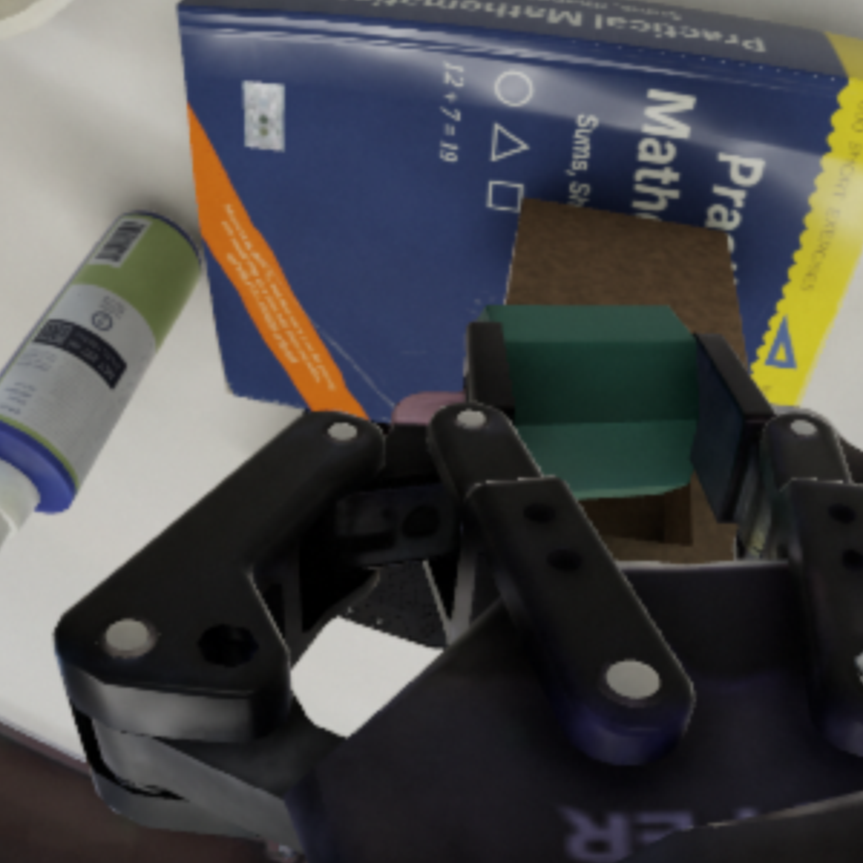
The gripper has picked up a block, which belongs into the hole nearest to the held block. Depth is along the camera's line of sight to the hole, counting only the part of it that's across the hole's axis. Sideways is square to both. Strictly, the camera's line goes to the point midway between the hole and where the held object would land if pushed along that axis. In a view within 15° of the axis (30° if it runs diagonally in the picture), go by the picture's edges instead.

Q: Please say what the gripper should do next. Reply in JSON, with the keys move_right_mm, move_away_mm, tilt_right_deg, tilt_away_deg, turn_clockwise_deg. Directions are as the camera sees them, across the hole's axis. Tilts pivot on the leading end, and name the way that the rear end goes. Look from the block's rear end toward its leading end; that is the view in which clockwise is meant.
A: {"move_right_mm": 8.2, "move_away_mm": 16.4, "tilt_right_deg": 6, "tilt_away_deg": -15, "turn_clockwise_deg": 15}

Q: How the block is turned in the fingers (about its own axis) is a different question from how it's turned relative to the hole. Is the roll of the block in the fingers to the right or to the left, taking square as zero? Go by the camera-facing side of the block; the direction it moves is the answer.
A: right
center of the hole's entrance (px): [605, 466]
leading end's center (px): [563, 477]
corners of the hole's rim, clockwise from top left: [526, 392], [686, 417], [692, 546], [510, 520]
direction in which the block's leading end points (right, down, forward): [-0.08, 0.93, 0.35]
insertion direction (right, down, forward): [-0.09, 0.80, 0.60]
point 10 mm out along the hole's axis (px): [615, 440]
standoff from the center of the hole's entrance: 11.6 mm
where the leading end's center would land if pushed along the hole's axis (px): [553, 507]
